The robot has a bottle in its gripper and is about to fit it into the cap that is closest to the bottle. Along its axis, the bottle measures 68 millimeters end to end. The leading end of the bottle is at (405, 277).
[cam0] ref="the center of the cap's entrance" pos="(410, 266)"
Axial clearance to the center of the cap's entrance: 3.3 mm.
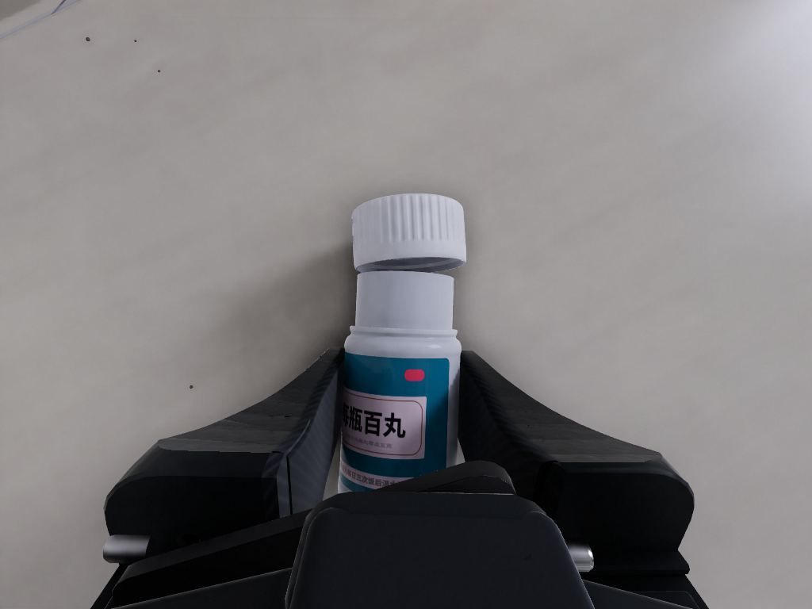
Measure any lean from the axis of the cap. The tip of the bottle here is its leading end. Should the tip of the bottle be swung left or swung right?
It should be swung left.
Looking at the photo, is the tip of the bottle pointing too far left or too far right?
It's pointing too far right.
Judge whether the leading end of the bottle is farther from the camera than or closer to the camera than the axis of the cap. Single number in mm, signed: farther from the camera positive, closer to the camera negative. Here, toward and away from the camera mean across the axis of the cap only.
0.1
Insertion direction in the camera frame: [-0.06, -1.00, 0.05]
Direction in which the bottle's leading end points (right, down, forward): [0.04, -1.00, 0.04]
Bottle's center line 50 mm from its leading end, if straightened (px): (414, 437)
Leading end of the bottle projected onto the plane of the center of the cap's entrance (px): (405, 267)
